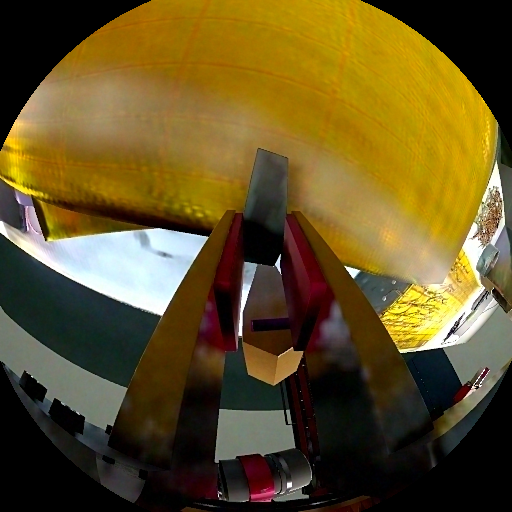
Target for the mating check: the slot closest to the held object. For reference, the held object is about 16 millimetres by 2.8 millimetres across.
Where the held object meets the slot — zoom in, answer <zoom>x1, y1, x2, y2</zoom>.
<zoom>140, 100, 410, 370</zoom>
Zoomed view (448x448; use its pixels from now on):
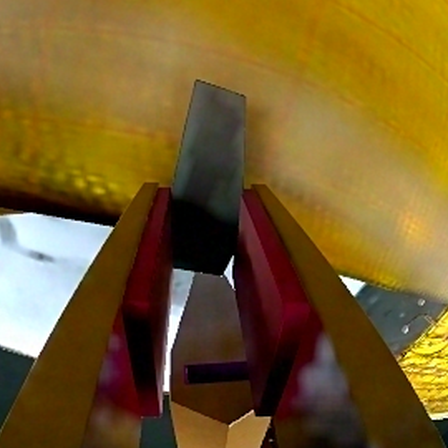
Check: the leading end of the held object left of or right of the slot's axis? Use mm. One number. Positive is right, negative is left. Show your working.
Leading end at (203, 273), slot at (222, 372)
Gap along the axis ≈ 28.7 mm
Pushed straight in, it lands at (204, 350)
Its miss has a component of 18.5 px left
Scale that way ≈ 3.45 px/mm
Offset = 18.5 / 3.45 = 5.4 mm
Answer: -5.4
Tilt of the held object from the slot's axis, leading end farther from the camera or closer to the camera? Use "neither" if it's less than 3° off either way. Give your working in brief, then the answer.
If it were straight, the held object would be seen about 53° from end-on
It's seen about 58° from end-on
Its back end leans 58 - 53 = 5° farther from the camera, so its leading end points closer to the camera
Answer: Closer
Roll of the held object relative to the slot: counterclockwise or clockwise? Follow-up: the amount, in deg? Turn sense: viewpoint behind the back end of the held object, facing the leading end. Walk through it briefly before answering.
Across its leading end, its midline runs from (182, 272) to (223, 274)
Matched to the slot, that would run from (182, 273) to (223, 273)
So it's rolled about 1° clockwise
Answer: 1° clockwise
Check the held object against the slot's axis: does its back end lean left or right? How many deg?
4° right
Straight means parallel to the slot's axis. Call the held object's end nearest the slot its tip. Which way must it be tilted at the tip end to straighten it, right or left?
right
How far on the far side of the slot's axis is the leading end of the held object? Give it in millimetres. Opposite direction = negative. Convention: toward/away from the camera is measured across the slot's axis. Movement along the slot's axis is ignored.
8.2
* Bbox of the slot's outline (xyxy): [187, 360, 258, 383]
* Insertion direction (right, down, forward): [0.03, 0.83, 0.56]
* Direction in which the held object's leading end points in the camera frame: [-0.04, 0.87, 0.50]
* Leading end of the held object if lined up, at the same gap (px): (226, 296)
